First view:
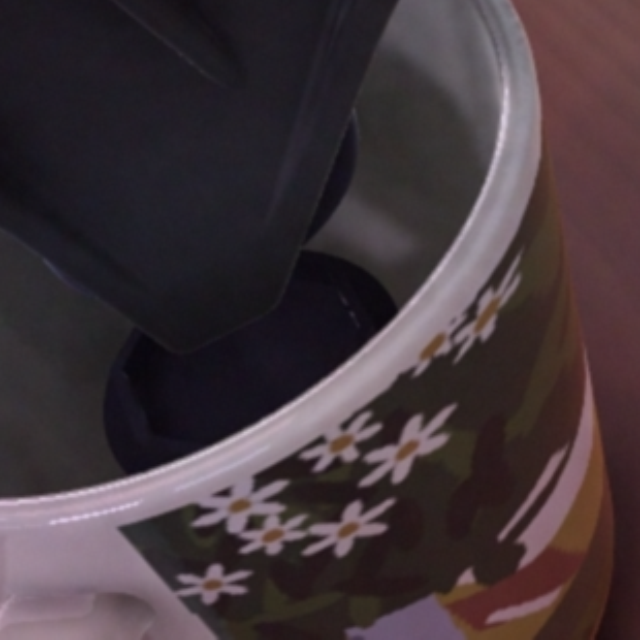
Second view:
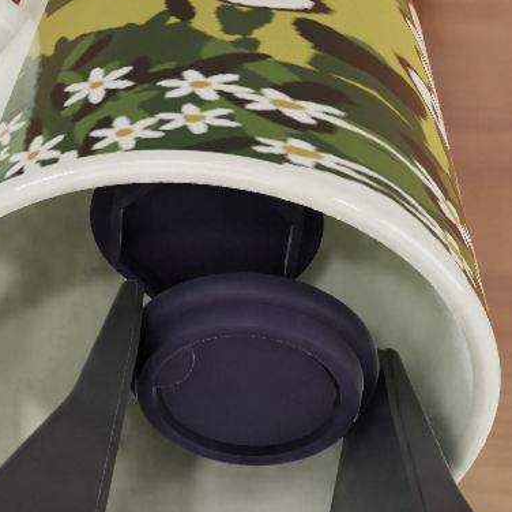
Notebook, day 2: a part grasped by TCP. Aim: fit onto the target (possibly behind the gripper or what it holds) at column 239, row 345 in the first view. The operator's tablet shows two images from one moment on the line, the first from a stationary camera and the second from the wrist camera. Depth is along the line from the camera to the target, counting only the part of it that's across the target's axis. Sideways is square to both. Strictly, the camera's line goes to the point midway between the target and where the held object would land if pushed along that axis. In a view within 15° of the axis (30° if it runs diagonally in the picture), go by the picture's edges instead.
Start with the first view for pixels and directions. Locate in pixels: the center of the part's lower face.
[195, 173]
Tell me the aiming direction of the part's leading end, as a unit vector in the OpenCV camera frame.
[0.24, 0.64, 0.73]
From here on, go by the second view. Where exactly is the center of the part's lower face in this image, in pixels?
[249, 361]
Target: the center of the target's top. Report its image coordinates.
[204, 245]
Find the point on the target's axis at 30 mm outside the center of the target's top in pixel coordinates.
[189, 398]
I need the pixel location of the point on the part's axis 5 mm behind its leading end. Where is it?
[247, 388]
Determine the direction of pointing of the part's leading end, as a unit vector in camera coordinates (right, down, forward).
[0.13, -0.73, 0.67]
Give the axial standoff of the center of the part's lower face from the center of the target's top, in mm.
18.2 mm
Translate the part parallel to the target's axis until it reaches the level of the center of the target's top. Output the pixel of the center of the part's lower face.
[253, 272]
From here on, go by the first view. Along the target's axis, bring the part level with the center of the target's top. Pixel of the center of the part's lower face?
[252, 281]
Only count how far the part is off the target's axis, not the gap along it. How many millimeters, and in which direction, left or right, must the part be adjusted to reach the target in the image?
4.7 mm, left
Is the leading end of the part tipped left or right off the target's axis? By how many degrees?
left, 1.4°
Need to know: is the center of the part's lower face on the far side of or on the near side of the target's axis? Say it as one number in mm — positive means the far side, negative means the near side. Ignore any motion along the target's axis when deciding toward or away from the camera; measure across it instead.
7.8
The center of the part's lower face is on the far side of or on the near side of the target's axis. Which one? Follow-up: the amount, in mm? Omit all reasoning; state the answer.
far side, 7.8 mm
